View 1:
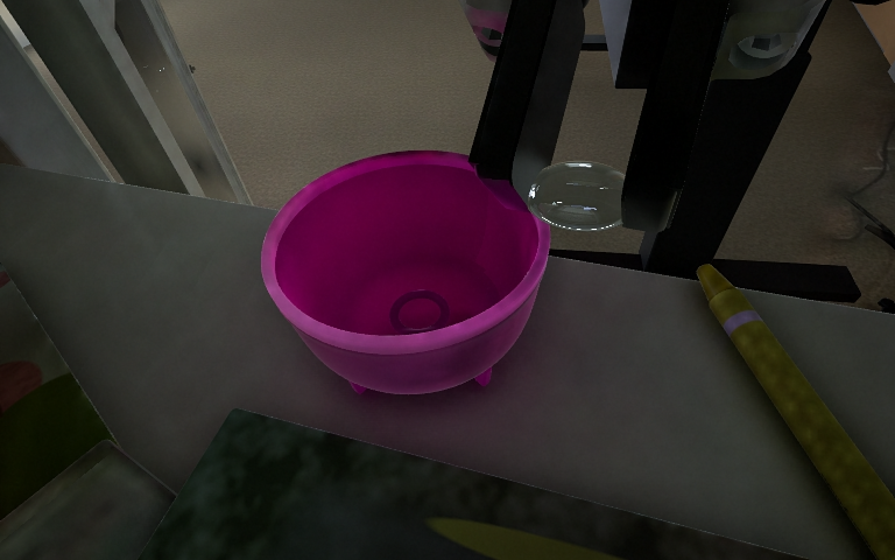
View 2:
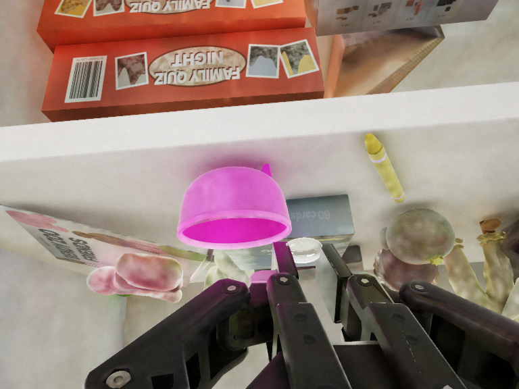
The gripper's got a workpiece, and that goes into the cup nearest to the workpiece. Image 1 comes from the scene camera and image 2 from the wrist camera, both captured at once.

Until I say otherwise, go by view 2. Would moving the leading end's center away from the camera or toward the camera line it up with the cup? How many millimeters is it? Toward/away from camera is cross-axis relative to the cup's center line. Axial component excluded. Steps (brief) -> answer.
View 2: leading end at [302, 244], cup at [235, 235]
View 1: leading end at [578, 212], cup at [405, 227]
Let g be the gap along the axis, d the offset away from view 2's camera, and s the offset to the right in view 2
s ≈ 33.6 mm
In view 2 it looks 6.2 mm out along the axis: 0.96 g + 0.28 d - 0.03 s = 6.2
In view 1 it looks -2.5 mm out along the axis: 0.76 g - 0.56 d - 0.32 s = -2.5
Solving: g = 8.5 mm, d = -3.3 mm
Final answer: 3.3 mm away
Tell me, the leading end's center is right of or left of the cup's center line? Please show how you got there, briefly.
Leading end at [302, 244], cup at [235, 235]
Gap along the axis ≈ 8.3 mm
Pushed straight in, it lands at [300, 228]
Its miss has a component of 65.5 px right
Scale that way ≈ 1.95 px/mm
Offset = 65.5 / 1.95 = 33.6 mm
Final answer: right
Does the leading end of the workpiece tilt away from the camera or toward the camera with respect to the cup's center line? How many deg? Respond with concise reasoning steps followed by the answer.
If it were straight, the workpiece would be seen about 76° from end-on
It's seen about 63° from end-on
Its tail end leans 76 - 63 = 13° toward the camera, so its leading end points away from the camera
Final answer: 13° away
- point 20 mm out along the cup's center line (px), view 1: [389, 141]
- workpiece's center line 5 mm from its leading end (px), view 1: [582, 185]
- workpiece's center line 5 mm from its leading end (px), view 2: [303, 253]
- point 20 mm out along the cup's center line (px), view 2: [236, 274]
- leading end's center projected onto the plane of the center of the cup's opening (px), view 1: [573, 246]
